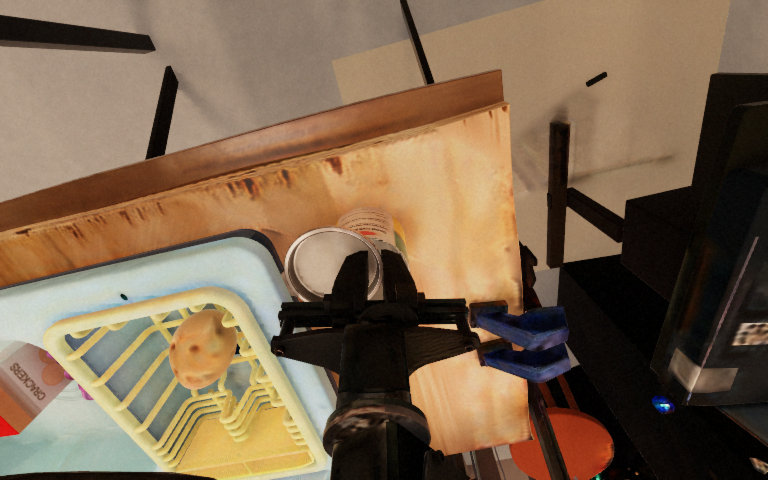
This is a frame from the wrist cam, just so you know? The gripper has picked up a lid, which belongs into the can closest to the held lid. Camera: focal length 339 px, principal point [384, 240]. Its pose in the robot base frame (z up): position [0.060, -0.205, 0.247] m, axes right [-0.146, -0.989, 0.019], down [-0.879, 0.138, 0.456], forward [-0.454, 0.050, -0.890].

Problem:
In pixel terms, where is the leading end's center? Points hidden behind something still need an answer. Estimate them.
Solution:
[335, 264]
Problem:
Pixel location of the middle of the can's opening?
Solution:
[366, 276]
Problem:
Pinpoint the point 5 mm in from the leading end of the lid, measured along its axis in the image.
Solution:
[334, 268]
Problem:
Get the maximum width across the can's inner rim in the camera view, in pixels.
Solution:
85 px
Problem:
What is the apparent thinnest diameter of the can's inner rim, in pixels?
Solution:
71 px
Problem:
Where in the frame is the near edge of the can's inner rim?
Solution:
[372, 238]
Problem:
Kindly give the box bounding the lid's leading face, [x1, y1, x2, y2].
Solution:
[293, 226, 377, 298]
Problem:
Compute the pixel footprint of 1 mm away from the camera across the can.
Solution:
1.2
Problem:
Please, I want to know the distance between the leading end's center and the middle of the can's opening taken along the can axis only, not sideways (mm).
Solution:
5 mm
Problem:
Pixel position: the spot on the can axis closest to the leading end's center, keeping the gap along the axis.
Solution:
[366, 280]
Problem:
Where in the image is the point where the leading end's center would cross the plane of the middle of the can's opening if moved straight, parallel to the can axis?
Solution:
[336, 261]
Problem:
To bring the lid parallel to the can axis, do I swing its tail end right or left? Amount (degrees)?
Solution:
left, 0.2°
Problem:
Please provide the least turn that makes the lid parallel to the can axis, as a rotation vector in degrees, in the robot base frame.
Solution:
[0, -1, 0]
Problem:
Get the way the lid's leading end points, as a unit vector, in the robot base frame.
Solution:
[-0.01, 0.01, -1.00]
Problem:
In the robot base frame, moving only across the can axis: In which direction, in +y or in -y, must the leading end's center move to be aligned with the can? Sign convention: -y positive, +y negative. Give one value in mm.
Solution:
18
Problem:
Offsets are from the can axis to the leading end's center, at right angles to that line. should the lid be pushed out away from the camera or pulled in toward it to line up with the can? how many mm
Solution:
pushed out away from the camera, 9 mm
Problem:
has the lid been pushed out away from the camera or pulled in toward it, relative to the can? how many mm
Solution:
pulled in toward the camera, 9 mm
